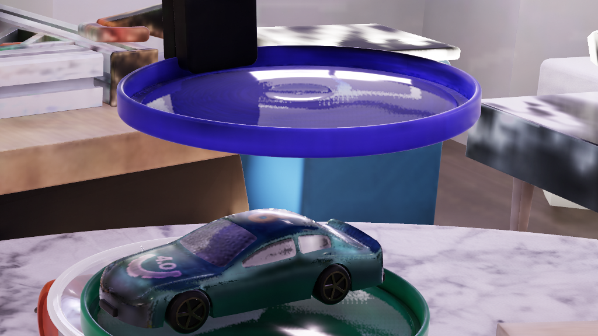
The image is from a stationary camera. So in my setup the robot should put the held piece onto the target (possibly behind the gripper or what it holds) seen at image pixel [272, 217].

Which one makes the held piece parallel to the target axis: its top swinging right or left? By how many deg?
right, 4 degrees
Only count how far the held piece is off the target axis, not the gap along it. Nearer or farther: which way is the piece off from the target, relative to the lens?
Farther
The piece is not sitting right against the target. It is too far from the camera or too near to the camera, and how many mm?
Too far from the camera, by 9.1 mm.
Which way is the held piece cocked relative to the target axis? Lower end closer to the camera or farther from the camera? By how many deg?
farther, 1 degree
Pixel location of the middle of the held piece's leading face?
[298, 109]
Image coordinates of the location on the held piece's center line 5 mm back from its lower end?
[298, 89]
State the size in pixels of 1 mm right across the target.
4.2
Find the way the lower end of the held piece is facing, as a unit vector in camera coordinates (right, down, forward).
[-0.01, 0.95, 0.30]
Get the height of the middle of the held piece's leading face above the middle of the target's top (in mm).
24.8 mm
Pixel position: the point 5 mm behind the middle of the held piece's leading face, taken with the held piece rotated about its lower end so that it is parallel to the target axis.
[300, 89]
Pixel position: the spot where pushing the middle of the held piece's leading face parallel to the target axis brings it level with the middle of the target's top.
[291, 206]
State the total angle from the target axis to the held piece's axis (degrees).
4 degrees
